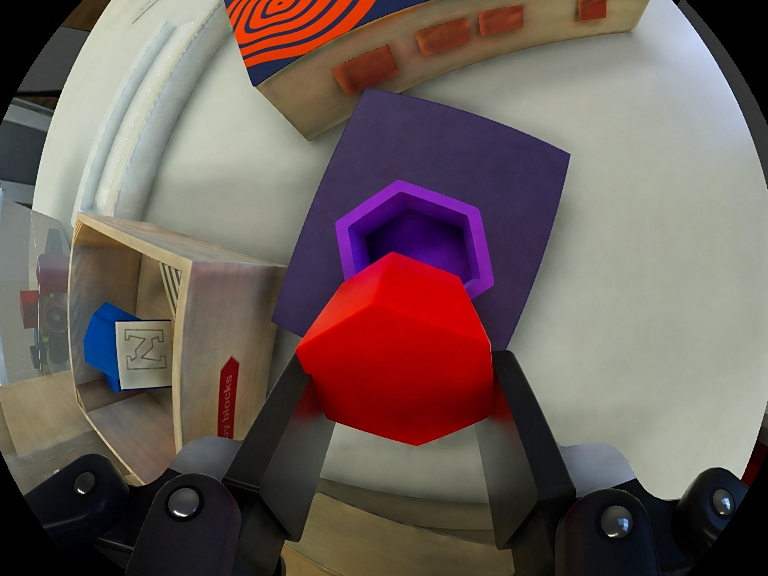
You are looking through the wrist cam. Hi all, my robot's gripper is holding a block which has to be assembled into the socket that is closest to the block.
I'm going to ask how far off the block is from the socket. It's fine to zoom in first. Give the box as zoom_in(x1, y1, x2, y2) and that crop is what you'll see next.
zoom_in(210, 80, 620, 490)
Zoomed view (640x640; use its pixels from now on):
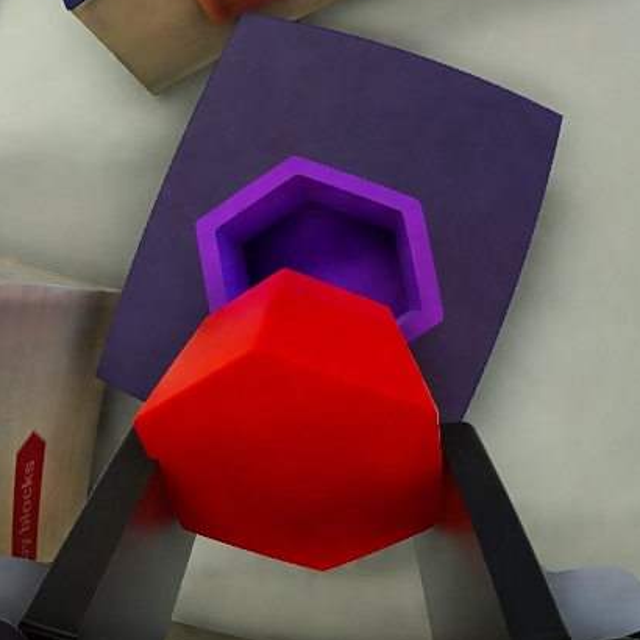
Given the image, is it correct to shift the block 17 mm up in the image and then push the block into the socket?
No. Tilt the block's rear end 4.7° left and 17.7° up in the image, pivoting on its bottom. Then make that move, and slide it straight in.
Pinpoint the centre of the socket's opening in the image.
x=316, y=267
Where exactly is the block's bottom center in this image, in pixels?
x=306, y=353
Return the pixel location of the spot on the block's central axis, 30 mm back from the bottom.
x=299, y=438
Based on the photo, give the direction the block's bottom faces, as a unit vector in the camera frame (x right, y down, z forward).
[0.10, -0.33, 0.94]
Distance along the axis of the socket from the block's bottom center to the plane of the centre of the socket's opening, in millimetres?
Hard to tell from nearly end-on: about 0 to 8 mm. A look from the side would settle it.
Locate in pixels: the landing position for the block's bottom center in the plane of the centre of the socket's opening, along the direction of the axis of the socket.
x=309, y=351
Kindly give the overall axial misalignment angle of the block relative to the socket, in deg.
18.3°
